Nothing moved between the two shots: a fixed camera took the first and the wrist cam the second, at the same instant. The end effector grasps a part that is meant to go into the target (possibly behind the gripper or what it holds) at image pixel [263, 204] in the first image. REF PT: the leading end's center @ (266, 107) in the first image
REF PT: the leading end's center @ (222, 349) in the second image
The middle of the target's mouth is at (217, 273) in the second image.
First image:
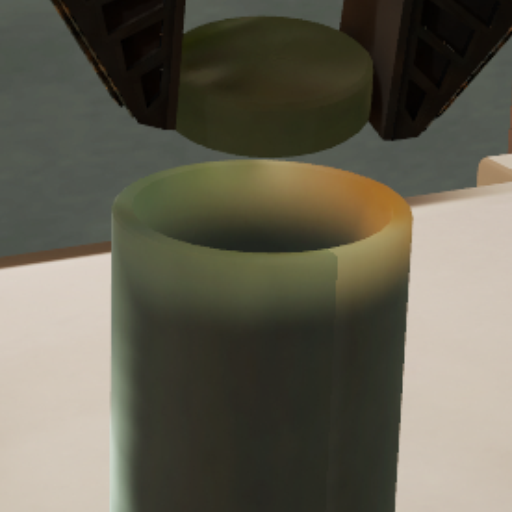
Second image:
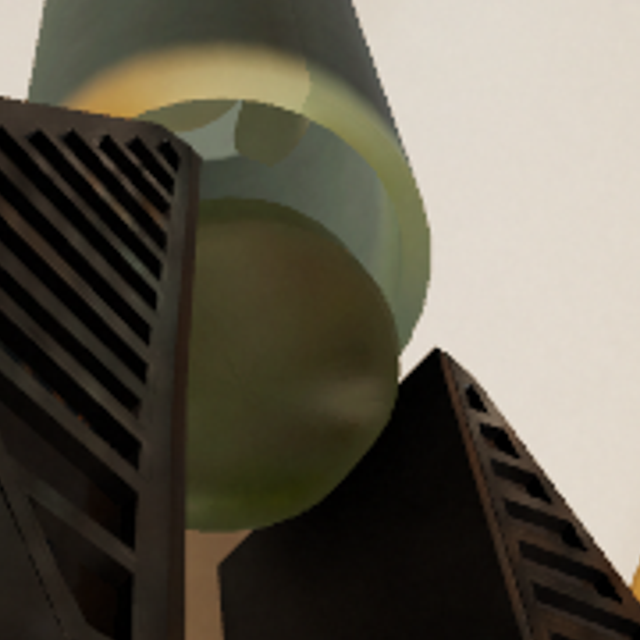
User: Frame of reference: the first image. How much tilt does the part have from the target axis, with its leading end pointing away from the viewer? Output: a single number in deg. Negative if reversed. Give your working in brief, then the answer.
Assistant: If it were straight, the part would be seen about 74° from end-on
It's seen about 62° from end-on
Its tail end leans 74 - 62 = 12° toward the viewer, so its leading end points away from the viewer
Answer: +12
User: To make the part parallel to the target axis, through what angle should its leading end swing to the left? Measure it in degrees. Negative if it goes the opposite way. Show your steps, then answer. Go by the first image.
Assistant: Leading end at (266, 107)
10 mm back along its center line: (268, 34)
If it were straight, that would be at (269, 29)
The difference has a component of 0.6 px to the left
At about 8.2 px/mm, that's 0.6 / 8.2 = 0.1 mm
Its tail end leans asin(0.1 / 10) = 1° that way, so its leading end points to the right
Answer: +1
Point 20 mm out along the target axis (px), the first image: (268, 51)
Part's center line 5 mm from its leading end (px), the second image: (235, 374)
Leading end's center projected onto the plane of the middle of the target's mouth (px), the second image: (216, 274)
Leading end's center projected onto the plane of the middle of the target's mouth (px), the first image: (263, 204)
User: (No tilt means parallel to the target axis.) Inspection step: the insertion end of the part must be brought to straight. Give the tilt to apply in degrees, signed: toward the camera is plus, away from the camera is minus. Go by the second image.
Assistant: 7°
